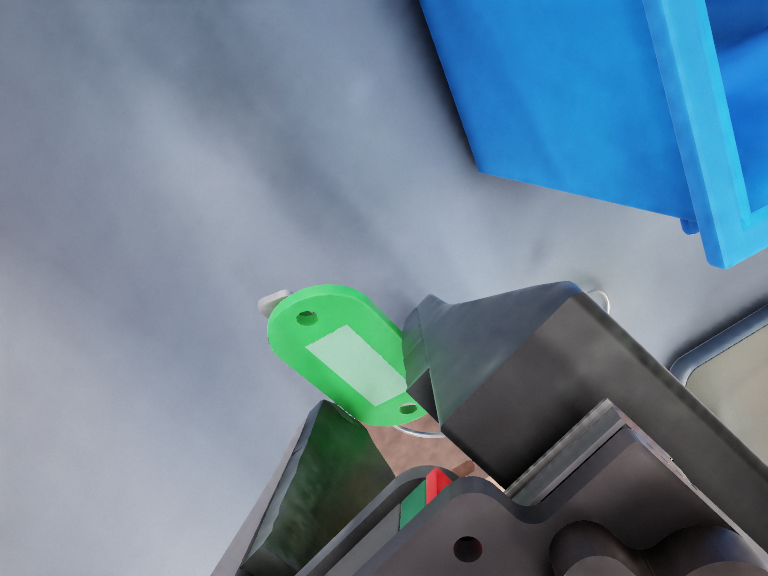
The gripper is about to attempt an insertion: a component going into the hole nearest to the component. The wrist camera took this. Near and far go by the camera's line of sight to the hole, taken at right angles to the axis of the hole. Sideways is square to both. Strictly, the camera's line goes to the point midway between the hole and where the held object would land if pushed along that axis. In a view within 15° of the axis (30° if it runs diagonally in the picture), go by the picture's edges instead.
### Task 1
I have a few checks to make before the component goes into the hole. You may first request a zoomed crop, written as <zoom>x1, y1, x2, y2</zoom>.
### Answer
<zoom>220, 156, 640, 576</zoom>
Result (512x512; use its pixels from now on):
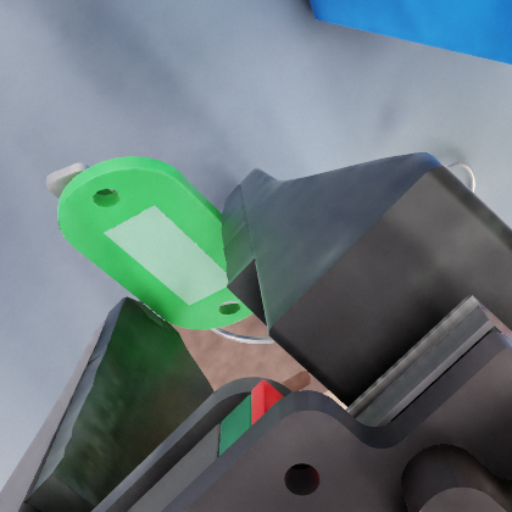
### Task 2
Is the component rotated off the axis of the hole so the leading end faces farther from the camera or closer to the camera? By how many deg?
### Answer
closer, 0.7°
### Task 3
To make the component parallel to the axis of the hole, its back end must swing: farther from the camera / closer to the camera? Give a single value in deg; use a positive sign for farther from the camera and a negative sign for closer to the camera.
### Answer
-0.7
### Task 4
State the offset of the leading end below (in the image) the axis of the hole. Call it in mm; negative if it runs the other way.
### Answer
-9.7
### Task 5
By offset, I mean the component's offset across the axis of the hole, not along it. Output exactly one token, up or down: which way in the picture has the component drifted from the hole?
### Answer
up
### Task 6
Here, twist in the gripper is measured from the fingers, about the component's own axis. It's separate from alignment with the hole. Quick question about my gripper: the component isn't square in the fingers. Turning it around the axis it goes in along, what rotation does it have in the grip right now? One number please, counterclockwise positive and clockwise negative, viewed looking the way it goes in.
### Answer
-34.5°
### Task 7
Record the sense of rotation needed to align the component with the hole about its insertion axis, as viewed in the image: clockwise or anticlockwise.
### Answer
anticlockwise
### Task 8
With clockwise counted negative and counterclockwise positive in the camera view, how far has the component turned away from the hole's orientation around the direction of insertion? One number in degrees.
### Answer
-24.5°
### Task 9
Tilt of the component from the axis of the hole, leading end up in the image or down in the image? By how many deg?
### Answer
up, 1.3°
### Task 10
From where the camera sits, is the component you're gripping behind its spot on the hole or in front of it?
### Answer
In front
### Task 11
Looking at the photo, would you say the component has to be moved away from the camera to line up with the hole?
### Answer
Yes
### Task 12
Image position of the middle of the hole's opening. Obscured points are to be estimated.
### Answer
(267,400)
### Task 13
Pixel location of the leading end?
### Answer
(273,341)
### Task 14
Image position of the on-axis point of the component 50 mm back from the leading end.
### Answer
(120,214)
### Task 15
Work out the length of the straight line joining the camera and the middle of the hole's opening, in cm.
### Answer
19.3 cm
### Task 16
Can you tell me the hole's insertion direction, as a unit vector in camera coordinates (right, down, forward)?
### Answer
[0.52, 0.55, 0.65]
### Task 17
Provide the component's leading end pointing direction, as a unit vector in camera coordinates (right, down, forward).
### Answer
[0.54, 0.54, 0.65]
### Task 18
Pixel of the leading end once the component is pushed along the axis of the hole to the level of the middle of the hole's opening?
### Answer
(305,370)
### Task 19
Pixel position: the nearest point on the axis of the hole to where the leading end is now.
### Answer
(233,372)
